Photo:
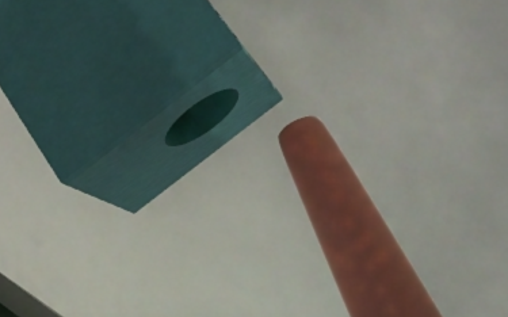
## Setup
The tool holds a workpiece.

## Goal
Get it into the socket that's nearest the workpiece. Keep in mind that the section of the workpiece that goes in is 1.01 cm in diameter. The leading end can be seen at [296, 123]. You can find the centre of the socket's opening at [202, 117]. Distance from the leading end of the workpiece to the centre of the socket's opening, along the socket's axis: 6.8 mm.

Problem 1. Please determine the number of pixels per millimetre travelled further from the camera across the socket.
2.6

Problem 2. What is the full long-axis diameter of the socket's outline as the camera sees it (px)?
89 px

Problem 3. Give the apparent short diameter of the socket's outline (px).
30 px

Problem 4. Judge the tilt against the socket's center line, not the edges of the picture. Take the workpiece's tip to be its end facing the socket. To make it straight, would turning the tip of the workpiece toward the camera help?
Yes

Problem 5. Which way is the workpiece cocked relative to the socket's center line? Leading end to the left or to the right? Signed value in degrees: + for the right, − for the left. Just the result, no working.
10

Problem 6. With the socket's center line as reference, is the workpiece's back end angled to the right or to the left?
Left

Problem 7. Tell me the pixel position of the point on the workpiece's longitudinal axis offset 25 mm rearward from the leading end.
[383, 295]

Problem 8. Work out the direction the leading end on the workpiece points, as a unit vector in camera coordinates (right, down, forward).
[-0.37, -0.78, 0.51]

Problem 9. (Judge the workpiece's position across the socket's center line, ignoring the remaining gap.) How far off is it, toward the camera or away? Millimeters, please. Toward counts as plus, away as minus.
-4.4 mm

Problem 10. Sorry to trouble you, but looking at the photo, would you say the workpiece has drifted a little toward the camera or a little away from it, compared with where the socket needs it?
away

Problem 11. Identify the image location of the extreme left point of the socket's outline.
[166, 144]

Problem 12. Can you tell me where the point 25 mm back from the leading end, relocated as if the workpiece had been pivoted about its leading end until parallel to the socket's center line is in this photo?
[417, 281]

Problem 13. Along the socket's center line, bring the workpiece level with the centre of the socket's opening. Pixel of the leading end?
[266, 84]
